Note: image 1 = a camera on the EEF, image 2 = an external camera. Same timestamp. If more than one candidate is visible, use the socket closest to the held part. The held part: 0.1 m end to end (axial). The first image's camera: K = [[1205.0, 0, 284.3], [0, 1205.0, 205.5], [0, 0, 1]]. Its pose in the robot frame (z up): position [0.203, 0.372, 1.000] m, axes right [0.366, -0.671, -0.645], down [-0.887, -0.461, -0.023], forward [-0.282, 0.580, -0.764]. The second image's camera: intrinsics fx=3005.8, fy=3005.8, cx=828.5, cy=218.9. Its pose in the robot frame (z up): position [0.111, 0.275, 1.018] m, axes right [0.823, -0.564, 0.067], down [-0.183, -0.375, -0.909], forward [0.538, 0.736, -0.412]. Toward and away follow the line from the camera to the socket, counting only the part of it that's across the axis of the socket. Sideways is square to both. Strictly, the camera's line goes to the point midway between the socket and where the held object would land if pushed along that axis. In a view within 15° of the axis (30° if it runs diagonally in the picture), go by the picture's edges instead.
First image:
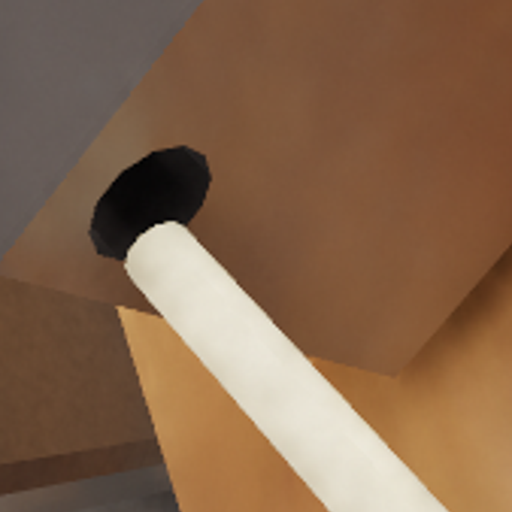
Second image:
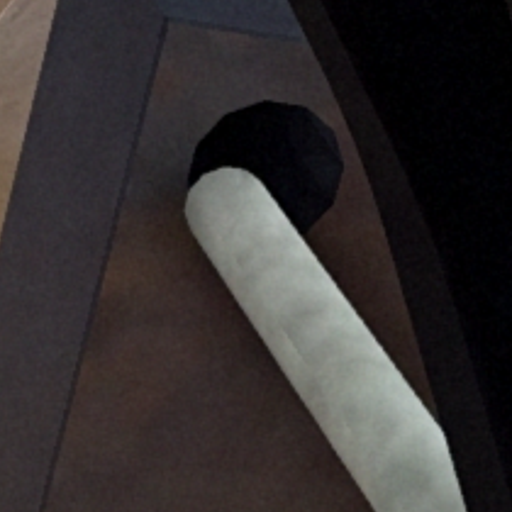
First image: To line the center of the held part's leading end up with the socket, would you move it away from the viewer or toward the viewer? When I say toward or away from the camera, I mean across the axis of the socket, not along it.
Toward

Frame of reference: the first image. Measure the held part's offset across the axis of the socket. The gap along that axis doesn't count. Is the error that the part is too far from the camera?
Yes

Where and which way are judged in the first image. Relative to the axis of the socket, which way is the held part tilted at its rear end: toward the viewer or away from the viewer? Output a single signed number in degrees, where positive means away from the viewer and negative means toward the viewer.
-1

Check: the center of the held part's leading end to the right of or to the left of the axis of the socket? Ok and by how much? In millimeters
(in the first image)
Left, 2 mm

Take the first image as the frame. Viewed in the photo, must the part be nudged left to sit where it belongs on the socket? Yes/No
No
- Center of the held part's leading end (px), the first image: (156, 251)
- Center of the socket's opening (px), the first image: (151, 204)
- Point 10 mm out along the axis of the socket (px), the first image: (241, 305)
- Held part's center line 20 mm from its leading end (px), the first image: (349, 467)
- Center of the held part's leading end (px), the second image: (225, 205)
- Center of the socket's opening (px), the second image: (266, 174)
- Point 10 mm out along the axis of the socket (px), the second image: (313, 244)
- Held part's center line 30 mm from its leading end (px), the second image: (388, 440)
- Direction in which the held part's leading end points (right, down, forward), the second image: [-0.43, -0.39, 0.81]
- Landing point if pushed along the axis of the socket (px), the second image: (219, 196)
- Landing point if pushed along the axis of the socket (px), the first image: (145, 238)
